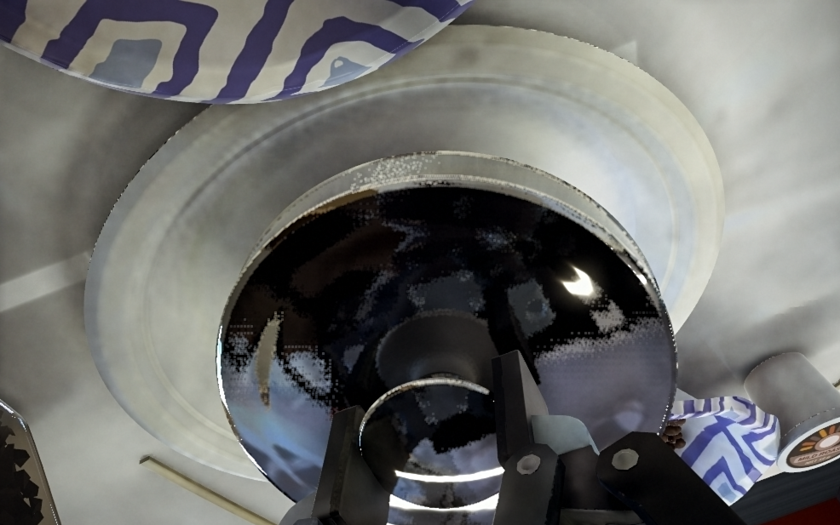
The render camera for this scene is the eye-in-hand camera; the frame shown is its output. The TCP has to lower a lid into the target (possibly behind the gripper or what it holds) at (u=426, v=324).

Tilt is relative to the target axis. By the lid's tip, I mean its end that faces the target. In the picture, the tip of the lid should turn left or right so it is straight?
left
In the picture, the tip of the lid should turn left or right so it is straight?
left
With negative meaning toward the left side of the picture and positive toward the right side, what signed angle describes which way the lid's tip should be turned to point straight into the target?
-12°
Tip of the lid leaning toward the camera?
No
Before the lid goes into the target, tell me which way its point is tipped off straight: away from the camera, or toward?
Away
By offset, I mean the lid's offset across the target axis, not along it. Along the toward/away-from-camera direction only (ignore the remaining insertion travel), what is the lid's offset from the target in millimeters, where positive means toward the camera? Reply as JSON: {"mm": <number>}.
{"mm": 27.7}
